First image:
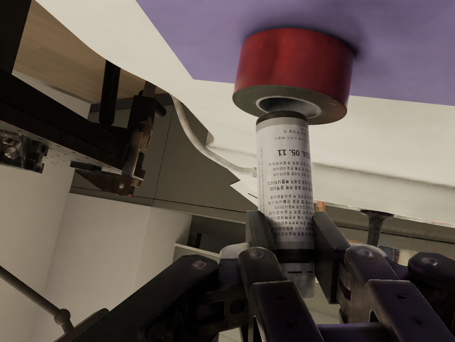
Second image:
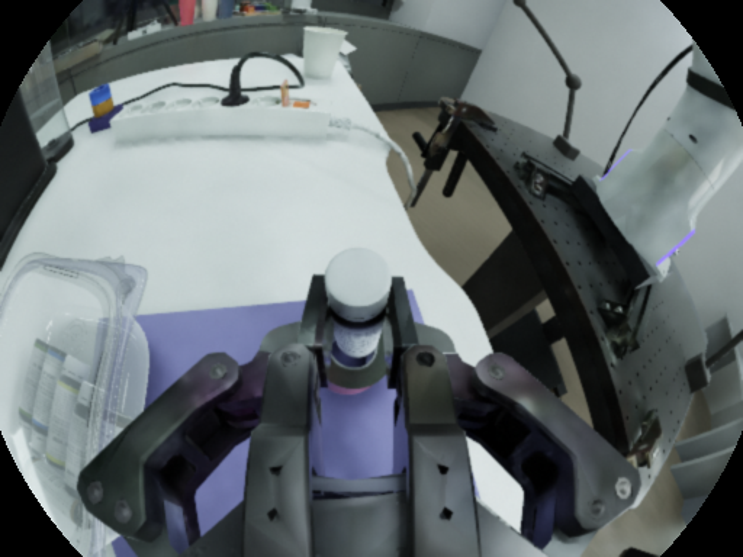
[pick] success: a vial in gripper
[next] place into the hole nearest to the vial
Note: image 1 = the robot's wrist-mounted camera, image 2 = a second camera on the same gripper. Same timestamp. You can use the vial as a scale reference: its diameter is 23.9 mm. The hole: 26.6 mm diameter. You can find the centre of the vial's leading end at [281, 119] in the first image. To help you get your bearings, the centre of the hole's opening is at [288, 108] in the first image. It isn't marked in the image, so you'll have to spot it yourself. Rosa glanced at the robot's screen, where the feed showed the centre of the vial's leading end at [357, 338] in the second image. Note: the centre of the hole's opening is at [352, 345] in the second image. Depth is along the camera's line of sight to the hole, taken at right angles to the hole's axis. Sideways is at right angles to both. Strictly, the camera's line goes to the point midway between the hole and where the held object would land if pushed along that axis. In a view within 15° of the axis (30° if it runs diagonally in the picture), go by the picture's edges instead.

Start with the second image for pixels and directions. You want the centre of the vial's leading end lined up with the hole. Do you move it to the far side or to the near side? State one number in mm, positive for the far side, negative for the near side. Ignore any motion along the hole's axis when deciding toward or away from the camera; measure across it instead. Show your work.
The second image: leading end at [357, 338], hole at [352, 345]
The first image: leading end at [281, 119], hole at [288, 108]
Let g be the gap along the axis, d the offset away from the second image's camera, and s the offset to the right in the second image
s ≈ 0.5 mm
In the second image it looks 4.8 mm out along the axis: 0.37 g + 0.93 d = 4.8
In the first image it looks 5.3 mm out along the axis: 0.95 g + 0.26 d - 0.17 s = 5.3
Solving: g = 4.8 mm, d = 3.3 mm
So: -3.3

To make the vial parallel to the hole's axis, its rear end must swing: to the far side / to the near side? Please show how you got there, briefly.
Leading end at [357, 338]
50 mm back along its center line: [357, 307]
If it were straight, that would be at [380, 295]
The difference has a component of 19.5 px to the near side
At about 2.11 px/mm, that's 19.5 / 2.11 = 9.2 mm
Its rear end leans asin(9.2 / 50) = 11° that way, so its leading end points to the far side
So: Far side

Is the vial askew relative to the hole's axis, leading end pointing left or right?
Right
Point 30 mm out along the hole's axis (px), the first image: [277, 172]
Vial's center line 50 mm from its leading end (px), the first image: [286, 228]
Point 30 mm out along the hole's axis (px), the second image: [363, 324]
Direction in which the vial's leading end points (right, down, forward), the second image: [-0.05, 0.45, 0.89]
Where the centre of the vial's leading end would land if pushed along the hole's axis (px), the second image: [355, 340]
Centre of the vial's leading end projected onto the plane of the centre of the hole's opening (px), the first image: [283, 109]
